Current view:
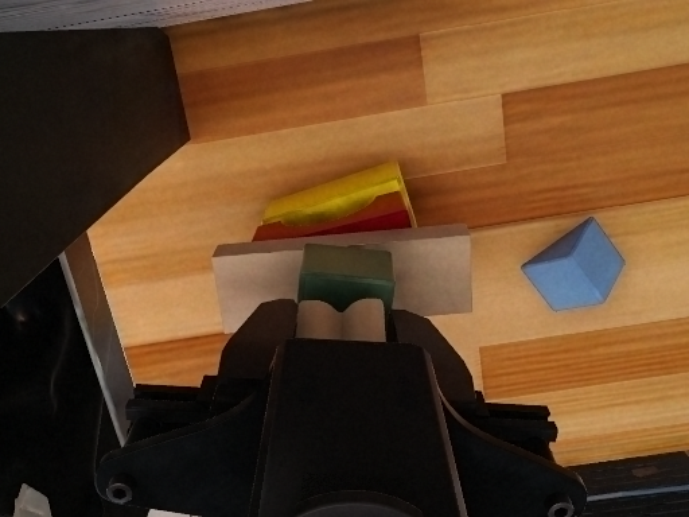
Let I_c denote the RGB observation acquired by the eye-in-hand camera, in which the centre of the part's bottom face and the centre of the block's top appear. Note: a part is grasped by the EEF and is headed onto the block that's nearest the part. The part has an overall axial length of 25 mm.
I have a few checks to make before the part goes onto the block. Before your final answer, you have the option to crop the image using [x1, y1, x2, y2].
[250, 260, 420, 430]
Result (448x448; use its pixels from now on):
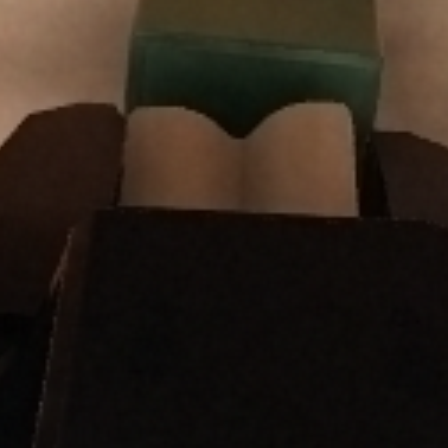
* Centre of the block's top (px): (243, 160)
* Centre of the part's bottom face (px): (242, 183)
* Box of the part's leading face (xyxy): [125, 97, 352, 262]
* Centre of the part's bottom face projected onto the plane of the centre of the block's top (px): (242, 157)
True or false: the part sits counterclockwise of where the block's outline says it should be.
True.
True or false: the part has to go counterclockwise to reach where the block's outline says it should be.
False.
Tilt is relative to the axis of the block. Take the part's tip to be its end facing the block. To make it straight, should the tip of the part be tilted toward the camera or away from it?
The tip should be tilted 17° away from the camera.
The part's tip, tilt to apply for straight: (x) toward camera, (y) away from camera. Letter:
y
